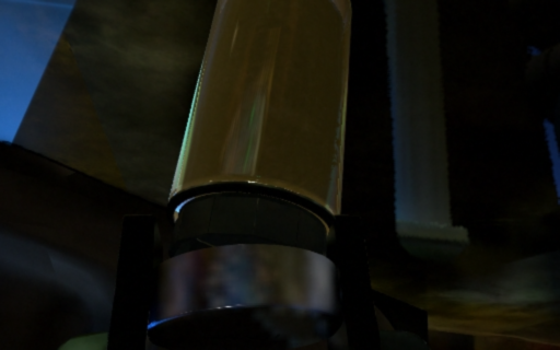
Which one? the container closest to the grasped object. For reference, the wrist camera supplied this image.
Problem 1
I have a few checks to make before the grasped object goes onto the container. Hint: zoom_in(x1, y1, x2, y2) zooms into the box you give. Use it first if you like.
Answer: zoom_in(110, 60, 400, 350)
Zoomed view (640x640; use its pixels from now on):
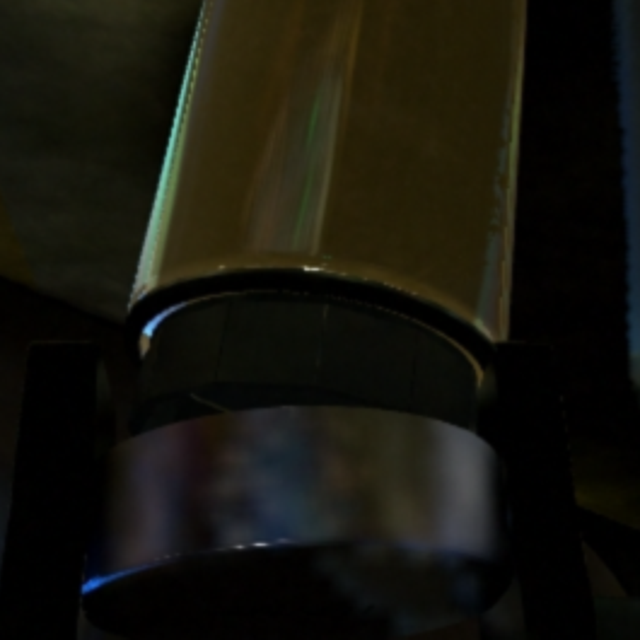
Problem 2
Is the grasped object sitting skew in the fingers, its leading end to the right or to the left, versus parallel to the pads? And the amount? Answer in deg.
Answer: 0°
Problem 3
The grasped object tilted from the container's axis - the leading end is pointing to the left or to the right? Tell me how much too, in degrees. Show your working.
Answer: Leading end at x=294, y=484
10 mm back along its center line: x=297, y=580
If it were straight, that would be at x=280, y=580
The difference has a component of 17.3 px to the right
At about 9.96 px/mm, that's 17.3 / 9.96 = 1.7 mm
Its back end leans asin(1.7 / 10) = 10° that way, so its leading end points to the left
Answer: 10° left
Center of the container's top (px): x=301, y=454
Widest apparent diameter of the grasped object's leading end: 420 px
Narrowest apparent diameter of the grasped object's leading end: 137 px
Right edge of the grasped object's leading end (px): x=497, y=479
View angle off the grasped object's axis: 71°
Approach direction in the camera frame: [0.11, -0.86, 0.51]
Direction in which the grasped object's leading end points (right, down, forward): [-0.06, -0.87, 0.50]
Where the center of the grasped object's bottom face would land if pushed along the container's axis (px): x=300, y=448
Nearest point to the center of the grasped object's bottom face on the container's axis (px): x=295, y=490
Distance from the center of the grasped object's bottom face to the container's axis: 1.9 mm
